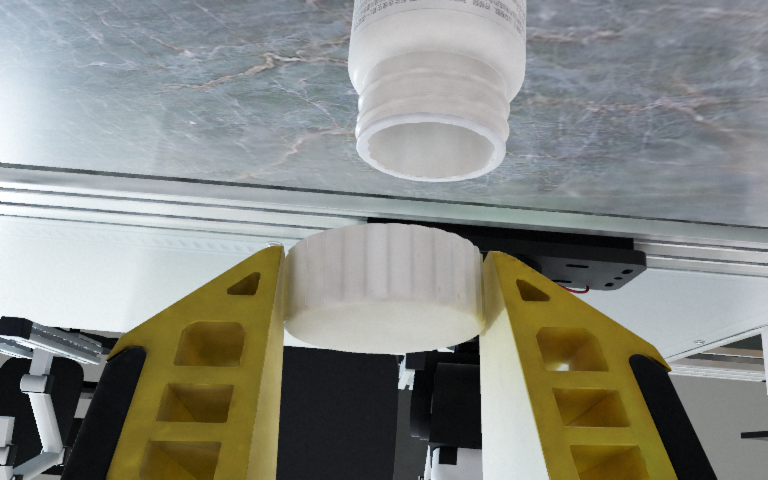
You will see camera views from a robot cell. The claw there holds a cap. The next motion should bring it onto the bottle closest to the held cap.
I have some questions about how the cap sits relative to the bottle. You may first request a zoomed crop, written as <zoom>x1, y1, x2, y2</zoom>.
<zoom>150, 0, 550, 400</zoom>
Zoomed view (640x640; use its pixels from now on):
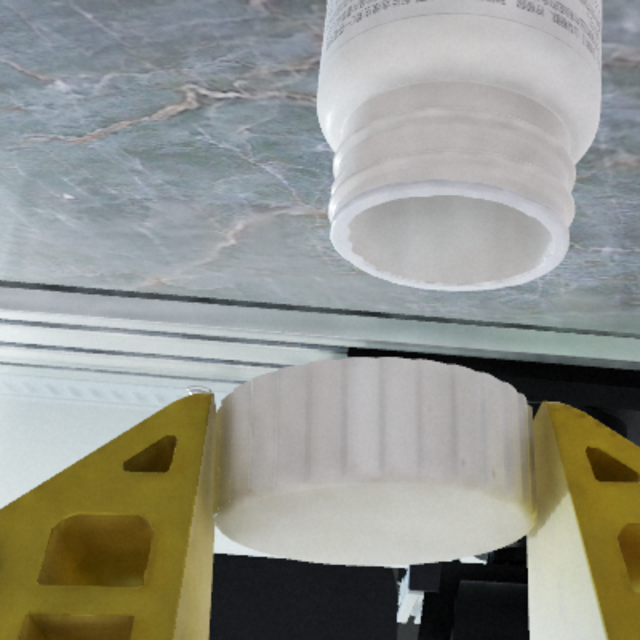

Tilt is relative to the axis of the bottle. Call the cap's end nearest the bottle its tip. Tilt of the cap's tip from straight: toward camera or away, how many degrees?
Away, 5°

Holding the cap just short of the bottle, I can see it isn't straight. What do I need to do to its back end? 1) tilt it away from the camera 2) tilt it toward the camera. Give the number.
1

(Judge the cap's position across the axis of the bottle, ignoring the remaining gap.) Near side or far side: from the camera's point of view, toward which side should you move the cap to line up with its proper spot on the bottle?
Far side

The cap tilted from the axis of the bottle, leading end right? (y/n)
No

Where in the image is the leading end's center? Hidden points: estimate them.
[374, 421]

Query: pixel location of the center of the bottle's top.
[448, 245]

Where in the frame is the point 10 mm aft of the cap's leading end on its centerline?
[374, 493]

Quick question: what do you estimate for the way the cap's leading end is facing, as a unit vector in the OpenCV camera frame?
[0.00, -0.92, 0.39]

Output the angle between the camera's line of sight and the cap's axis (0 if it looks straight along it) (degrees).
69°

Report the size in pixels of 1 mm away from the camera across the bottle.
2.9

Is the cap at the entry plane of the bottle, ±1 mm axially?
No

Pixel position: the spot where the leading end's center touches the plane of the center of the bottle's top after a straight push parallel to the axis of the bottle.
[391, 213]
